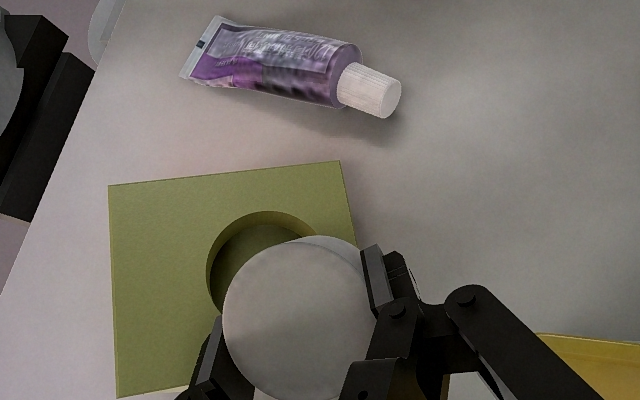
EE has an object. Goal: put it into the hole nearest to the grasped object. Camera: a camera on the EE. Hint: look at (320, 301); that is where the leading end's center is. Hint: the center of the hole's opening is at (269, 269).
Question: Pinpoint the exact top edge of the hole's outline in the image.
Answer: (271, 210)

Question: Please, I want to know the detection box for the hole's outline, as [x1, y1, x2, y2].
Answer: [205, 211, 330, 333]

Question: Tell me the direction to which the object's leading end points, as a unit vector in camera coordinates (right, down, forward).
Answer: [0.21, 0.01, 0.98]

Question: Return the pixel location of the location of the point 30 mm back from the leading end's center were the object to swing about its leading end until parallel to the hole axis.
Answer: (332, 289)

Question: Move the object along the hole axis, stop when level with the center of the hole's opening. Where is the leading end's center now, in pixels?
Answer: (316, 305)

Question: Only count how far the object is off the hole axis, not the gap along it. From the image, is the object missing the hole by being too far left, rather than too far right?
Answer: No

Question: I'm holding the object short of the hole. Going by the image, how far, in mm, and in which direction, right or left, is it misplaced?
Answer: 20.8 mm, right

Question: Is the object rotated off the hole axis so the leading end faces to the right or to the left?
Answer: right

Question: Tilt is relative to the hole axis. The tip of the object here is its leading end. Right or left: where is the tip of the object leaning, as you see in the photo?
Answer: right

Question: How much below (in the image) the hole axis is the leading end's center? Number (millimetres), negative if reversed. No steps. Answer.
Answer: 15.0

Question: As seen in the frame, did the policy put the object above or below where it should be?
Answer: Below

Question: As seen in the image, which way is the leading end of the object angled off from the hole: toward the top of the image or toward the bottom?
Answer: top

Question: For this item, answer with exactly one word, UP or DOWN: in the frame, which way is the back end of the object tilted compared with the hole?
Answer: DOWN
